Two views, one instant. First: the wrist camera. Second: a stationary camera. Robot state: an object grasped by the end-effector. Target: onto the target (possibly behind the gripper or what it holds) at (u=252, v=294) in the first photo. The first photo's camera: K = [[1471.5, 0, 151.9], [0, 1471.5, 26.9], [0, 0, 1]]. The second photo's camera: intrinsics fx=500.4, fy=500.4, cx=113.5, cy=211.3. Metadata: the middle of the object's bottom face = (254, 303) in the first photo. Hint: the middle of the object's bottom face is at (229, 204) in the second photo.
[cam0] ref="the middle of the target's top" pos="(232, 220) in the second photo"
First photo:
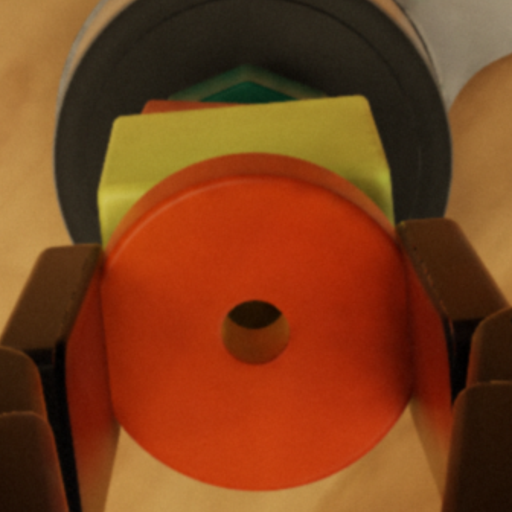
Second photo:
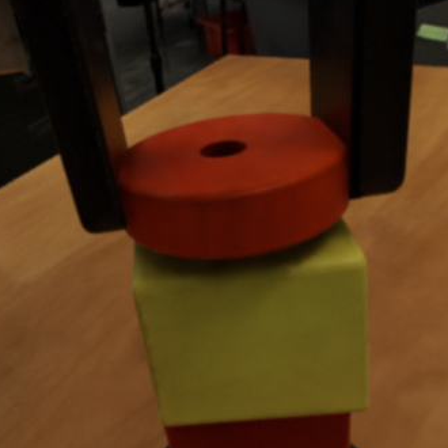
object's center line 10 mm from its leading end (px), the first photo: (256, 338)
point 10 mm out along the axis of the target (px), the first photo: (253, 316)
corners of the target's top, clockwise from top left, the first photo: (95, 188), (390, 162), (411, 402), (118, 424)
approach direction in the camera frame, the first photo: [0.06, -0.05, 1.00]
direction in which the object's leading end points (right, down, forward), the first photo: [0.05, -0.19, 0.98]
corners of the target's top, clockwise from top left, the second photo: (134, 193), (314, 164), (369, 259), (130, 289)
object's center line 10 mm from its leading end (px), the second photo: (222, 148)
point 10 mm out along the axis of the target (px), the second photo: (226, 169)
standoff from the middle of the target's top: 3.0 mm
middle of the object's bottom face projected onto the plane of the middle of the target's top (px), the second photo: (231, 219)
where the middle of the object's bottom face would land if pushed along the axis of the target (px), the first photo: (254, 297)
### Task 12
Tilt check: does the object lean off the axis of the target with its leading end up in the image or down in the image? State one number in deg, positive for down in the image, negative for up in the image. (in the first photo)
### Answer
-8
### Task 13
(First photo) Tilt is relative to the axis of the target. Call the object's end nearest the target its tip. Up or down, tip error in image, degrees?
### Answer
Up 8°
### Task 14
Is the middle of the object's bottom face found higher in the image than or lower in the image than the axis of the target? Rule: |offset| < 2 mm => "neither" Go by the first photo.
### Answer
neither
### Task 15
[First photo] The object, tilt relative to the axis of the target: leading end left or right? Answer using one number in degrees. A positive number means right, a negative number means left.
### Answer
-1
